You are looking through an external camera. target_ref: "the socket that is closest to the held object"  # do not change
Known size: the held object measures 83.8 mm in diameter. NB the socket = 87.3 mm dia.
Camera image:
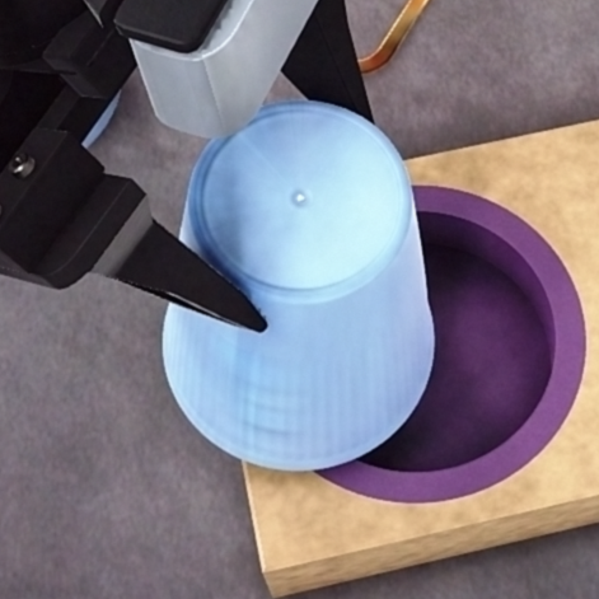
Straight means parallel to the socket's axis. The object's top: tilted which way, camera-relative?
Toward the camera.

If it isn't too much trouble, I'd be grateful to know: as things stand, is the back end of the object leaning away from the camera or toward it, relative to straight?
Toward

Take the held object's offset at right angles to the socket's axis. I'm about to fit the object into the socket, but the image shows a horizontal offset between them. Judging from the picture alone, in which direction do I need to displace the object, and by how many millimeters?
Right, 36.2 mm.

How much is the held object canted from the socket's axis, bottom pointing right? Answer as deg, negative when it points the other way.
-4

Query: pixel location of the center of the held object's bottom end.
[299, 339]

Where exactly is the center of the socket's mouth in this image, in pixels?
[416, 336]

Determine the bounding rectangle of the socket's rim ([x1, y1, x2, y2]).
[277, 211, 555, 472]

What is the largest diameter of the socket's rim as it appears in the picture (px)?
278 px

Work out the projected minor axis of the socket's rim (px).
259 px

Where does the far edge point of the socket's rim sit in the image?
[398, 212]

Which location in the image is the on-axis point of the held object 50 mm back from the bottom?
[299, 280]

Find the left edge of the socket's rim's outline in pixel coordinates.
[277, 354]

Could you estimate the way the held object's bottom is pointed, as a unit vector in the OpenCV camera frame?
[-0.07, 0.42, 0.90]

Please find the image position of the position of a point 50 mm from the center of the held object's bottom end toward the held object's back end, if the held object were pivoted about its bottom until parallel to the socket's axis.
[285, 274]

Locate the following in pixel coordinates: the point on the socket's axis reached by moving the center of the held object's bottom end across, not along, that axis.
[416, 331]

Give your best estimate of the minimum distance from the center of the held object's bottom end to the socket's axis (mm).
36.3 mm
